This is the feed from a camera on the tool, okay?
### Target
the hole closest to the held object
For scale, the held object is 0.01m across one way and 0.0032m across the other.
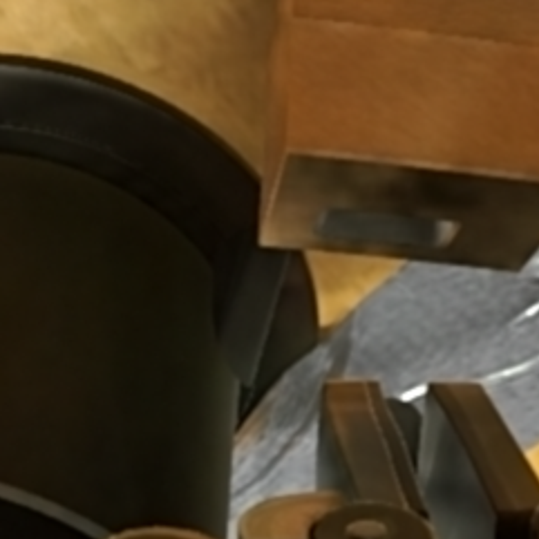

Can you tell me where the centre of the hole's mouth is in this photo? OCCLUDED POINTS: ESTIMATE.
(385, 228)

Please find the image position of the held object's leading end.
(386, 399)

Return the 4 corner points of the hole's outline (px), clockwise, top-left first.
(328, 208), (455, 222), (438, 247), (318, 235)

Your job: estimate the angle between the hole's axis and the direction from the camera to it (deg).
68

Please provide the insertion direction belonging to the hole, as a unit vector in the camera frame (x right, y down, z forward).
[0.10, -0.97, 0.23]

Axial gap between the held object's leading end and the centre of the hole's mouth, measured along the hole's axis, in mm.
19.2 mm

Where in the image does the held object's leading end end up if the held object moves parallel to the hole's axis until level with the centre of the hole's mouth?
(391, 261)

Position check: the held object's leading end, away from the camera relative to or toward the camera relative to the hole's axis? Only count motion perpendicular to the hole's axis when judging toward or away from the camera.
away

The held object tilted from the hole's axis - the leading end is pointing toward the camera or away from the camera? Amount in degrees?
1° away

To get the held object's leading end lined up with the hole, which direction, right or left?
left

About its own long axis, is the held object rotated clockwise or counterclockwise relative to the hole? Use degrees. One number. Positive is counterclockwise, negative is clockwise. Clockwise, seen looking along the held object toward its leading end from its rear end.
-9

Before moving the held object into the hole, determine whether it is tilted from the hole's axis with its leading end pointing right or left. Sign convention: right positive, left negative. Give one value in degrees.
-5

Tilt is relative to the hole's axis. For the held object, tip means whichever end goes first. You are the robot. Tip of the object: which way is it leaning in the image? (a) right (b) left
b
